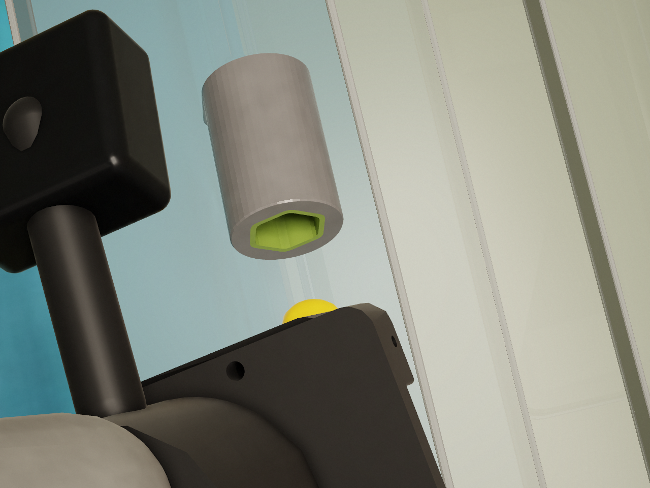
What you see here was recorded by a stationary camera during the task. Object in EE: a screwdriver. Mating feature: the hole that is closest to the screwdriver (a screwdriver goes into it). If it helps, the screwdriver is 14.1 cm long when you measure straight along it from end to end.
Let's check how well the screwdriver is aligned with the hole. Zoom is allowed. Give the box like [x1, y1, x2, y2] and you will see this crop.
[180, 140, 380, 340]
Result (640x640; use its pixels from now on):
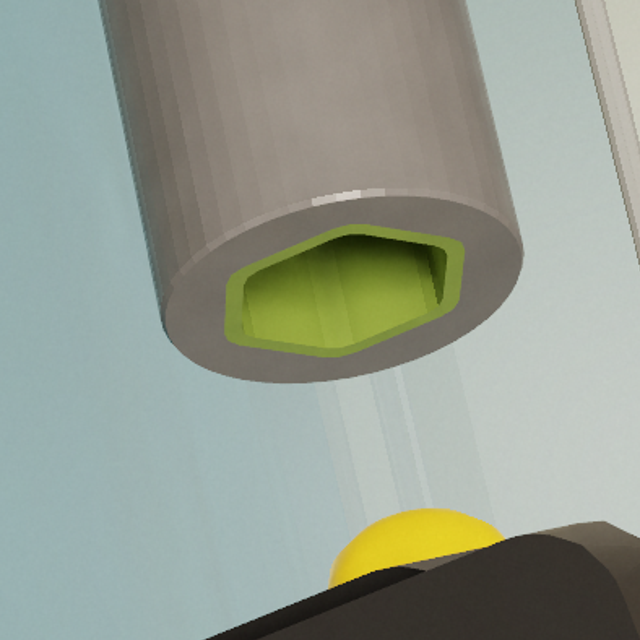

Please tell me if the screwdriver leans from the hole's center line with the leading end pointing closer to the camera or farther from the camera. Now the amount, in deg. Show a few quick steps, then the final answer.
Leading end at (413, 534)
10 mm back along its center line: (433, 636)
If it were straight, that would be at (435, 638)
The difference has a component of 2.9 px closer to the camera
At about 5.11 px/mm, that's 2.9 / 5.11 = 0.6 mm
Its tail end leans asin(0.6 / 10) = 3° that way, so its leading end points farther from the camera
=> Farther, 3 degrees

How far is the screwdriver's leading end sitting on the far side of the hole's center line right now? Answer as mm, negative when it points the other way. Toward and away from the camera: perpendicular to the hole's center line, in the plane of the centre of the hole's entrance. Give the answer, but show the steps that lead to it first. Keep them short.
Leading end at (413, 534), hole at (344, 292)
Gap along the axis ≈ 25.0 mm
Pushed straight in, it lands at (358, 281)
Its miss has a component of 7.5 px closer to the camera
Scale that way ≈ 5.58 px/mm
Offset = 7.5 / 5.58 = 1.3 mm
=> -1.3

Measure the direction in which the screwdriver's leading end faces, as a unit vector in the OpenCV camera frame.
[-0.17, -0.83, 0.52]

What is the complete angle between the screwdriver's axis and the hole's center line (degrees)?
3 degrees
